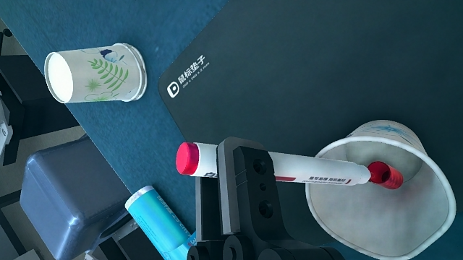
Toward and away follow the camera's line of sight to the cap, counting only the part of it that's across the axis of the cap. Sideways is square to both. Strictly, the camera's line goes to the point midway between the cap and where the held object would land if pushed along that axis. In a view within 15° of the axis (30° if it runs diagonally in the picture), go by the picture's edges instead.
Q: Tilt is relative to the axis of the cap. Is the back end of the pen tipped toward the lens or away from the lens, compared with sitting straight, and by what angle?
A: Away from the lens, 8°
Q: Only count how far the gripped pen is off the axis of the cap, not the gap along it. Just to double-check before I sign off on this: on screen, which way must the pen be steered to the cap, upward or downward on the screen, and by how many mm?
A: Upward, 3.5 mm
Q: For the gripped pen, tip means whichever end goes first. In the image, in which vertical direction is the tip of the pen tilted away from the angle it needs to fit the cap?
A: Up
